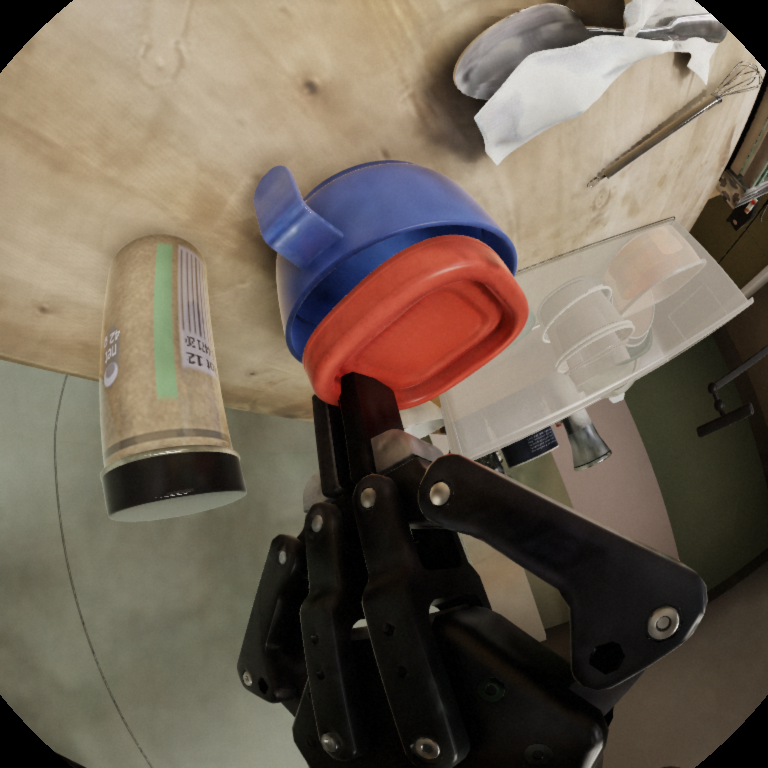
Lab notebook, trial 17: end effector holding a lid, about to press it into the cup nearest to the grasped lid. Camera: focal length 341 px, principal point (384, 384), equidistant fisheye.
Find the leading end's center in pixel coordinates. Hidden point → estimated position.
(418, 334)
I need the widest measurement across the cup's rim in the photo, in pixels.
238 px
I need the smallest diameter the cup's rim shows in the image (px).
117 px
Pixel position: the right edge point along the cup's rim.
(513, 269)
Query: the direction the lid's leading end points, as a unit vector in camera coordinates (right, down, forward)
[-0.37, -0.83, 0.42]
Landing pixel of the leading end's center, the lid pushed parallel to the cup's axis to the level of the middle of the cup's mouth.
(391, 277)
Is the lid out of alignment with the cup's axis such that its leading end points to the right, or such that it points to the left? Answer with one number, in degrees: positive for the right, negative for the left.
-4
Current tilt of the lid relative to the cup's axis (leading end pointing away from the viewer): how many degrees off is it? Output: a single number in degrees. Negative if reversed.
6
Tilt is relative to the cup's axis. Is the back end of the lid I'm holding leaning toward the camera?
Yes.
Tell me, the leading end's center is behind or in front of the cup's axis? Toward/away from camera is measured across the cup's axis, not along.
In front
